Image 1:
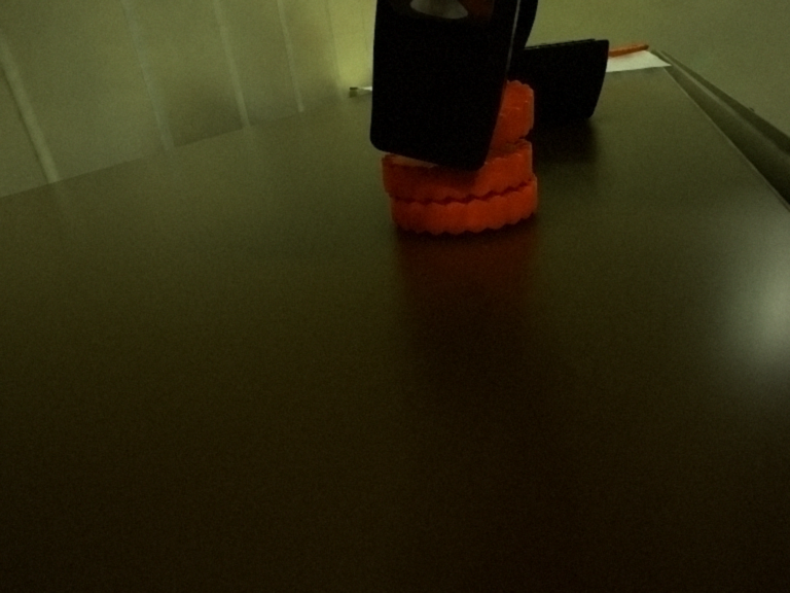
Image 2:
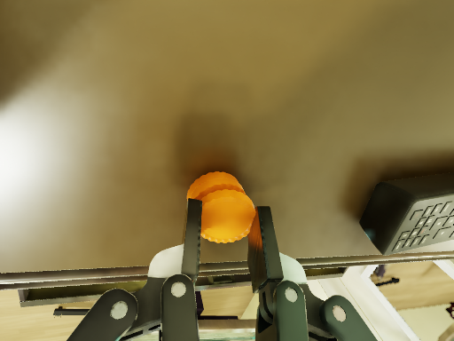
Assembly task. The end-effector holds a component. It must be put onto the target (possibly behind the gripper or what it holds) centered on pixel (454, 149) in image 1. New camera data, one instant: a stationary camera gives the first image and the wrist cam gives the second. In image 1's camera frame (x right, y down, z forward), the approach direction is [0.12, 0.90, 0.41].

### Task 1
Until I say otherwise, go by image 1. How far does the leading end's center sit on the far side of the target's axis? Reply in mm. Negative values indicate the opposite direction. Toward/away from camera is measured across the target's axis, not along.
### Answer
1.8
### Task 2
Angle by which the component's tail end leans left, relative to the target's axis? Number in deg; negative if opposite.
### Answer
1
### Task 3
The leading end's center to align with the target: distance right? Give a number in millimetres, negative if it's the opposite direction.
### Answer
-0.6
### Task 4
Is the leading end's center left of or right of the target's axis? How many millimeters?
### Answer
Right, 0.6 mm
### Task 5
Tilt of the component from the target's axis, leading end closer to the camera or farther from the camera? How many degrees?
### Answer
Farther, 10 degrees
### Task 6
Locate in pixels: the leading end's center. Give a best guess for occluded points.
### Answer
[456, 131]
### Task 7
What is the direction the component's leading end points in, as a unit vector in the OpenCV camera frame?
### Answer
[0.14, 0.81, 0.56]
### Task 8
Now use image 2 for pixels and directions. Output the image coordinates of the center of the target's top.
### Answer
[219, 208]
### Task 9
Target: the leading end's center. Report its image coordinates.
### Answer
[224, 213]
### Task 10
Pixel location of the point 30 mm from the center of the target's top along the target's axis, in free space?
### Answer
[236, 251]
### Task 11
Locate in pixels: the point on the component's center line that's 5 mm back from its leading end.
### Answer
[225, 219]
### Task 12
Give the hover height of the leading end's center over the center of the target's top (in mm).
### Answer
3.6 mm
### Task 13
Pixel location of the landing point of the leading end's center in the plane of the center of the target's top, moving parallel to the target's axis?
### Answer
[223, 208]
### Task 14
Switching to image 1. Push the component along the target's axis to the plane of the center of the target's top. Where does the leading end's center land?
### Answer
[457, 148]
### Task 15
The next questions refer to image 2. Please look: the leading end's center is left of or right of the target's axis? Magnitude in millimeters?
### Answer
Right, 1.5 mm
